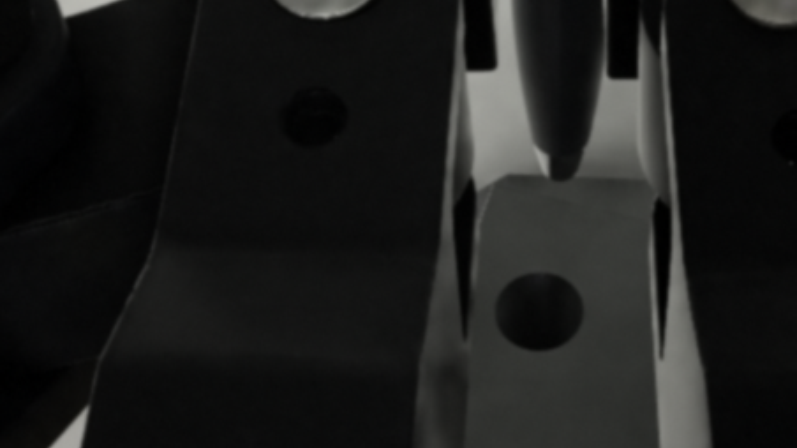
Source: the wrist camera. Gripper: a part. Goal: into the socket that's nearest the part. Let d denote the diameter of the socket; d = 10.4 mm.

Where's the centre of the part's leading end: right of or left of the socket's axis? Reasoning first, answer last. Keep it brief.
Leading end at (560, 169), socket at (539, 311)
Gap along the axis ≈ 36.1 mm
Pushed straight in, it lands at (561, 343)
Its miss has a component of 21.7 px right
Scale that way ≈ 8.61 px/mm
Offset = 21.7 / 8.61 = 2.5 mm
Answer: Right
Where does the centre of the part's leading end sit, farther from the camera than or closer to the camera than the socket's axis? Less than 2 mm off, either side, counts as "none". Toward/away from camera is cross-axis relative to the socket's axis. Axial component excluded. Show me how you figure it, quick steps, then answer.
Leading end at (560, 169), socket at (539, 311)
Gap along the axis ≈ 36.1 mm
Pushed straight in, it lands at (561, 343)
Its miss has a component of 32.8 px closer to the camera
Scale that way ≈ 7.62 px/mm
Offset = 32.8 / 7.62 = 4.3 mm
Answer: Closer
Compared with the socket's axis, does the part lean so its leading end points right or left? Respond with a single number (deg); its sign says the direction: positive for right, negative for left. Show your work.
Leading end at (560, 169)
20 mm back along its center line: (561, 50)
If it were straight, that would be at (558, 45)
The difference has a component of 2.3 px right
At about 11.11 px/mm, that's 2.3 / 11.11 = 0.2 mm
Its tail end leans asin(0.2 / 20) = 1° that way, so its leading end points left
Answer: -1
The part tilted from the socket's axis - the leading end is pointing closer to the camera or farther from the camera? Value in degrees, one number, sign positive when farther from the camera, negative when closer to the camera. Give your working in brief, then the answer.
If it were straight, the part would be seen about 34° from end-on
It's seen about 32° from end-on
Its tail end leans 34 - 32 = 2° closer to the camera, so its leading end points farther from the camera
Answer: 2
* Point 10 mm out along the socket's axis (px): (537, 267)
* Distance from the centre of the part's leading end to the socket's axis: 5.0 mm
